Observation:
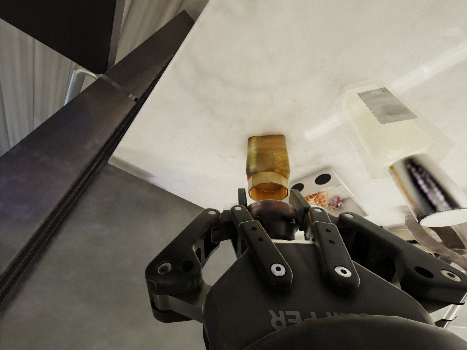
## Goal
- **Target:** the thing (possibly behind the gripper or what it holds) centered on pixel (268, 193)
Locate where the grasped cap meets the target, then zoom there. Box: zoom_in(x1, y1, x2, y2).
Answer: zoom_in(210, 150, 330, 270)
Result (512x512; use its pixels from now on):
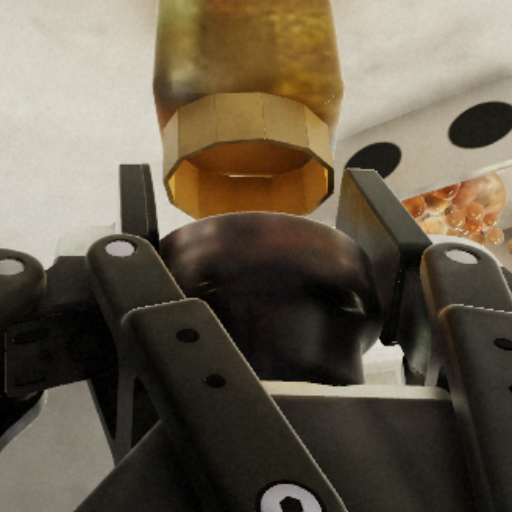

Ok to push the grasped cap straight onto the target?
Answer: No. Swing the grasped cap's back end 8° farther from the camera, pivoting on its leading end. Move the grasped cap 3 mm farther from the camera. Then guide it straight on.
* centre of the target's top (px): [248, 186]
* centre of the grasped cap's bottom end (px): [253, 269]
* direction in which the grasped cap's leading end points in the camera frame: [0.09, -0.70, 0.71]
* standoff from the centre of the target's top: 22 mm
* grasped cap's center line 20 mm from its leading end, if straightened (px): [260, 365]
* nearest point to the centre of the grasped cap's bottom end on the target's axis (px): [253, 275]
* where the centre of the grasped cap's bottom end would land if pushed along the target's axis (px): [248, 180]
